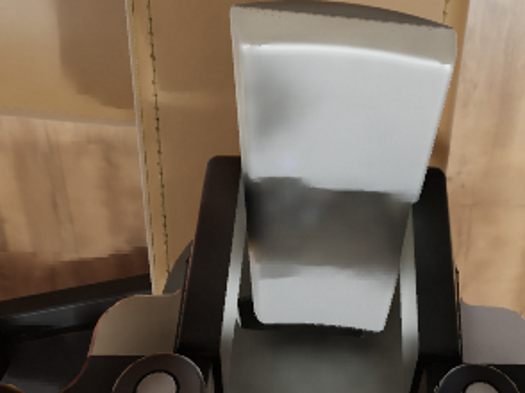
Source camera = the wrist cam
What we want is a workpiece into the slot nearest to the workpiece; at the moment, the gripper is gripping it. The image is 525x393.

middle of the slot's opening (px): (302, 310)
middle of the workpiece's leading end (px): (320, 312)
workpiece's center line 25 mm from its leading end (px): (325, 261)
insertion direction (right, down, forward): [-0.10, 0.56, 0.82]
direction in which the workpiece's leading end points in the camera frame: [-0.10, 0.62, 0.78]
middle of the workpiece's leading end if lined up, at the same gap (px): (302, 296)
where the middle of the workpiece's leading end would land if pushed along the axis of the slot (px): (319, 326)

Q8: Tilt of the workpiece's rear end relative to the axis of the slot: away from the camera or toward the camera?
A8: away

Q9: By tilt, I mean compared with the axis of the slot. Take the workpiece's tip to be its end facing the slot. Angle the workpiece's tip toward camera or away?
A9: away

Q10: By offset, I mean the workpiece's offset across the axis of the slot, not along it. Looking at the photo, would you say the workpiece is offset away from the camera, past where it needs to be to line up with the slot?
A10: No

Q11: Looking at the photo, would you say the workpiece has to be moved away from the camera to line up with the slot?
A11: Yes
